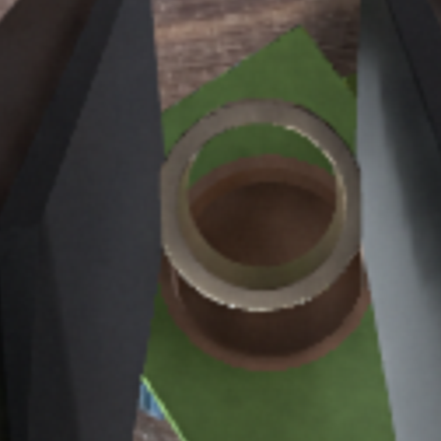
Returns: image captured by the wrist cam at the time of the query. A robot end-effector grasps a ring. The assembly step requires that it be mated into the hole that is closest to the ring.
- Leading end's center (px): (262, 193)
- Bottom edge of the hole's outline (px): (267, 357)
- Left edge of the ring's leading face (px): (166, 193)
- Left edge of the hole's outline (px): (170, 260)
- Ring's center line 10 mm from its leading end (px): (261, 206)
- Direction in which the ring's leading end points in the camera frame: [-0.02, -0.15, 0.99]
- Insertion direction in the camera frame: [0.01, 0.26, 0.97]
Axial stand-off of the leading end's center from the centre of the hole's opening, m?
Can't tell exactly when looking along the axis: about 0.0220 to 0.0360 m. A side view would help.
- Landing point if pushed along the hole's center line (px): (269, 248)
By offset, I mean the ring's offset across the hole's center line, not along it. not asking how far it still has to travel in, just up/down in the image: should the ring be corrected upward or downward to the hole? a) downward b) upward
a
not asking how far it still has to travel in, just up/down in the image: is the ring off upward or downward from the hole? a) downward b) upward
b
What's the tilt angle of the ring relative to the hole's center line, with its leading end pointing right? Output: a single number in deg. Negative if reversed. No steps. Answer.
-1.3
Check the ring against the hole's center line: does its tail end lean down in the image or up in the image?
Down
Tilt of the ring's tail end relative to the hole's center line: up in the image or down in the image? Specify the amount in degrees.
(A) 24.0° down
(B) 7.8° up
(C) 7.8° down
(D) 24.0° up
A
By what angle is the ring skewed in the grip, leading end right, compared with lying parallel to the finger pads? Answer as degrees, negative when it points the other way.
+0.5
